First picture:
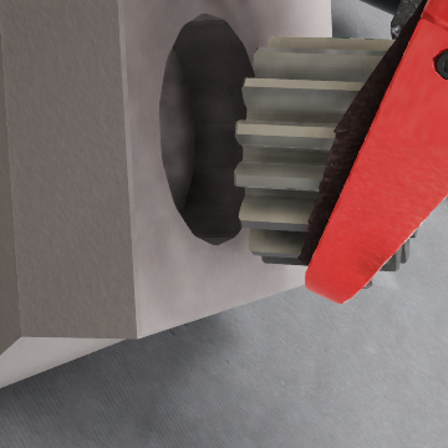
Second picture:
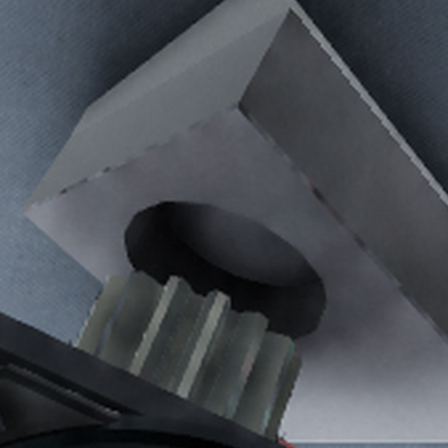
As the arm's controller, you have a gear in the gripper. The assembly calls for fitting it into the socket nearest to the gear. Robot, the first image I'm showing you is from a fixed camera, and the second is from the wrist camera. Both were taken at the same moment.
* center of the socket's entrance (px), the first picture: (215, 130)
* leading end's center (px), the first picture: (270, 150)
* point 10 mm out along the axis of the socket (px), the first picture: (264, 128)
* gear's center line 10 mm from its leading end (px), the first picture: (321, 152)
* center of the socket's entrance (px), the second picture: (221, 277)
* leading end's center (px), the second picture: (199, 327)
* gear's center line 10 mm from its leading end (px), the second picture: (180, 372)
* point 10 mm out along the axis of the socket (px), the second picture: (202, 317)
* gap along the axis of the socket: 9.7 mm
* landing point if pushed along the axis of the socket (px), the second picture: (217, 289)
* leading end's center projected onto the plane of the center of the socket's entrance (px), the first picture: (223, 151)
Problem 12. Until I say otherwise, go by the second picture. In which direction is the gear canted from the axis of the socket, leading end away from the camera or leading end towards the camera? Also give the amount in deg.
towards, 7°
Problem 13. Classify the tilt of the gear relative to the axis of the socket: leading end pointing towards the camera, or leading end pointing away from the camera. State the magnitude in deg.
towards, 7°
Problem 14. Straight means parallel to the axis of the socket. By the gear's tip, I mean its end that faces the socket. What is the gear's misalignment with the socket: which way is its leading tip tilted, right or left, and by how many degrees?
Left, 3 degrees
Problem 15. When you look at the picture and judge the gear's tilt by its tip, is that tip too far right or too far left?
The tip is too far left.
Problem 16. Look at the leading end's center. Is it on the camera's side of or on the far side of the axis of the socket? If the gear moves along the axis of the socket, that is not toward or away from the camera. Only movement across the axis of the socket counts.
far side
